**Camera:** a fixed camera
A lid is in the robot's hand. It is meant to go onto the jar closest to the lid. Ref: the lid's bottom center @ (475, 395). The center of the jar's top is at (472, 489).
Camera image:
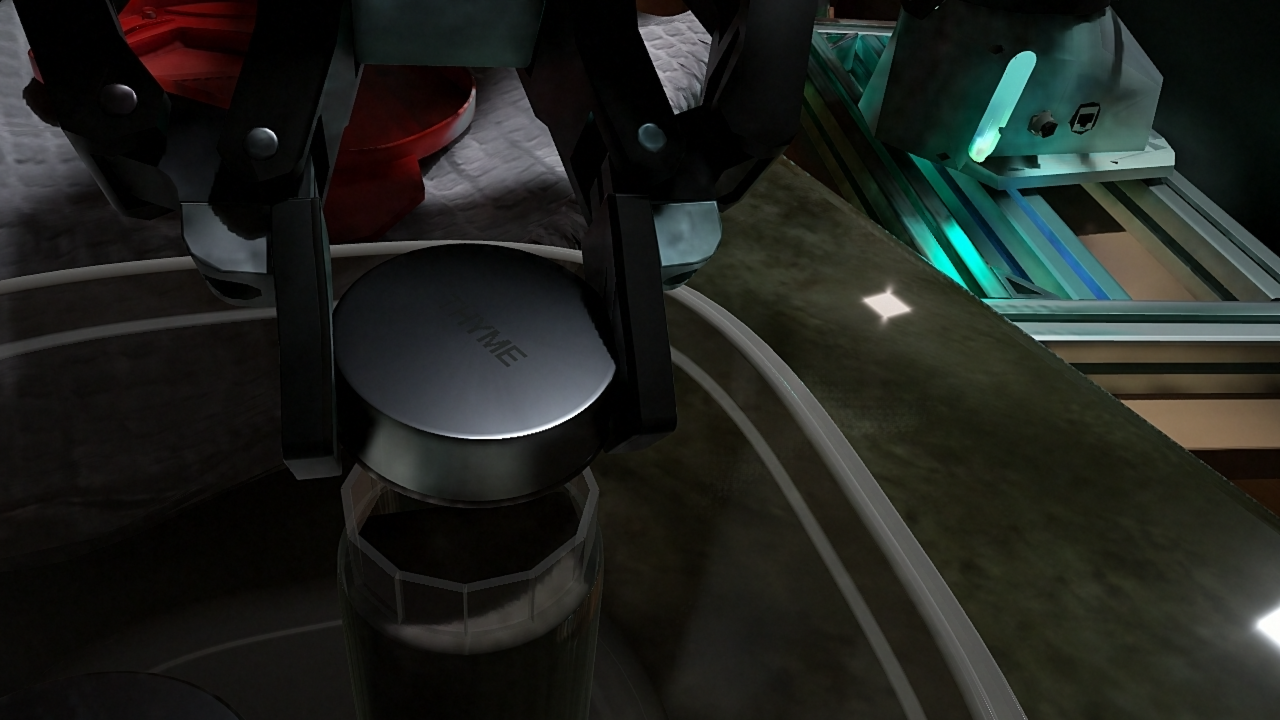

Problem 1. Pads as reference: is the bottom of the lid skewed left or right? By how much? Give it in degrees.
left, 1°
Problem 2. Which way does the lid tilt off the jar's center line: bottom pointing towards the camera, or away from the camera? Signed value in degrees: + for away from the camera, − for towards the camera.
+7
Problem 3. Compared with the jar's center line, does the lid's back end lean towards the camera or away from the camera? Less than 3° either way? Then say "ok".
towards
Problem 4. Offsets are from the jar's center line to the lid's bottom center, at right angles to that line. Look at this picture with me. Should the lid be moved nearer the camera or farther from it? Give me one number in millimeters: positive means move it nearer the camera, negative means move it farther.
+16.3 mm
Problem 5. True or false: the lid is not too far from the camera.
False
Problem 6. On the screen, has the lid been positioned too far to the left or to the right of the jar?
It has been positioned too far to the right.
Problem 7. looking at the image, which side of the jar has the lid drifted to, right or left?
right
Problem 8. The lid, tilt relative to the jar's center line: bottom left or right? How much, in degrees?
left, 3°
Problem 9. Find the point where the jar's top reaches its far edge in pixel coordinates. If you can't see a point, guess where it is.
(471, 405)
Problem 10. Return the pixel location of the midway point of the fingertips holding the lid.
(489, 467)
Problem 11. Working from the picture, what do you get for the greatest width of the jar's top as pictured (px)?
256 px
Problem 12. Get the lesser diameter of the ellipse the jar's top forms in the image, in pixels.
183 px
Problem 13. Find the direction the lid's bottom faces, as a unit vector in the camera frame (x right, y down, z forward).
[-0.16, 0.71, 0.69]
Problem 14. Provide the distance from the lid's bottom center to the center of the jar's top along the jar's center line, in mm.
4.4 mm
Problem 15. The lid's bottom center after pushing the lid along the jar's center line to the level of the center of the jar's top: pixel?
(475, 416)
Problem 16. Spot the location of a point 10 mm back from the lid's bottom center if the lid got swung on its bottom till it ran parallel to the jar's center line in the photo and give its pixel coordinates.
(474, 345)
